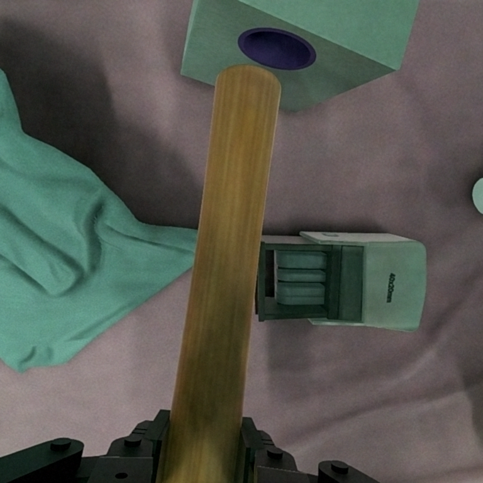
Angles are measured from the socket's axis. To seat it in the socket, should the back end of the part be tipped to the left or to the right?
left
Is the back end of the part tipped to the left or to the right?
right
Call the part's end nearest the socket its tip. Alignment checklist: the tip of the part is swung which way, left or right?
left
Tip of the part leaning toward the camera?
No
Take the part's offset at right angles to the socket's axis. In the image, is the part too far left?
Yes
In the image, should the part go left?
No
